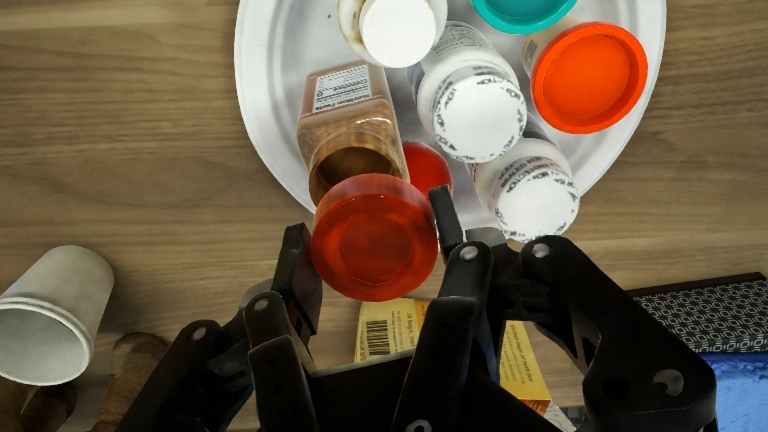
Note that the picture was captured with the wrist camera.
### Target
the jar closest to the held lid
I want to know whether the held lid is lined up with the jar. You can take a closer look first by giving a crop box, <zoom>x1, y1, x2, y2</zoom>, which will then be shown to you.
<zoom>220, 70, 460, 310</zoom>
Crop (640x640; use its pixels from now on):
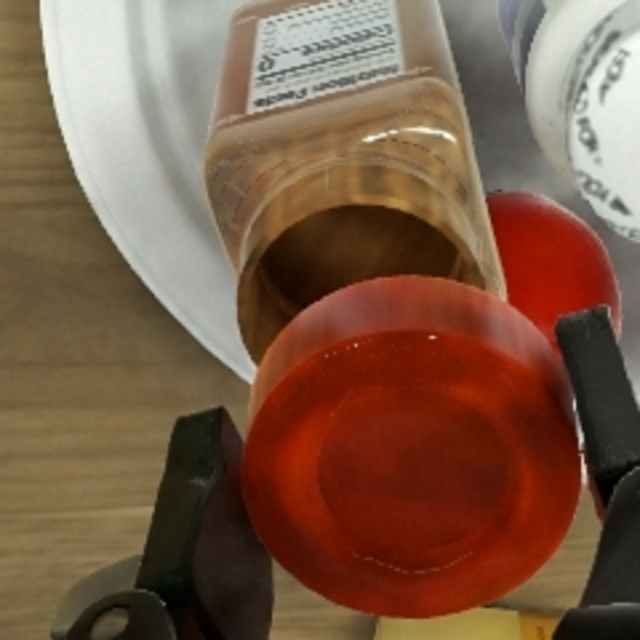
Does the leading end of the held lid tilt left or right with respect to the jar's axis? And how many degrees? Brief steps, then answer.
Leading end at (412,423)
10 mm back along its center line: (412,462)
If it were straight, that would be at (415,465)
The difference has a component of 3.3 px left
At about 7.67 px/mm, that's 3.3 / 7.67 = 0.4 mm
Its rear end leans asin(0.4 / 10) = 2° that way, so its leading end points right
Final answer: Right, 2 deg
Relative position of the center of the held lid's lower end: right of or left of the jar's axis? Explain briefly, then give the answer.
Leading end at (412,423), jar at (362,311)
Gap along the axis ≈ 21.6 mm
Pushed straight on, it lands at (405,343)
Its miss has a component of 40.8 px right
Scale that way ≈ 6.77 px/mm
Offset = 40.8 / 6.77 = 6.0 mm
Final answer: Right
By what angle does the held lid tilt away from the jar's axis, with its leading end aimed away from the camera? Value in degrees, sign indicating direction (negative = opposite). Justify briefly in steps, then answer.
If it were straight, the held lid would be seen about 33° from end-on
It's seen about 31° from end-on
Its rear end leans 33 - 31 = 2° toward the camera, so its leading end points away from the camera
Final answer: 2
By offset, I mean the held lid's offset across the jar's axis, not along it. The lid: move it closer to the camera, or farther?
Closer
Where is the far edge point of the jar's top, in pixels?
(370,418)
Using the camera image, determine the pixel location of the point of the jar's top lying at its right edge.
(489,304)
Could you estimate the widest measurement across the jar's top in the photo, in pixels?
251 px
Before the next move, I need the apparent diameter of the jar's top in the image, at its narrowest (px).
219 px
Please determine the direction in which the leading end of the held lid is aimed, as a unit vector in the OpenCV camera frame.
[-0.02, -0.49, 0.87]
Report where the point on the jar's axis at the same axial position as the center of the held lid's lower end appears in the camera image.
(365,389)
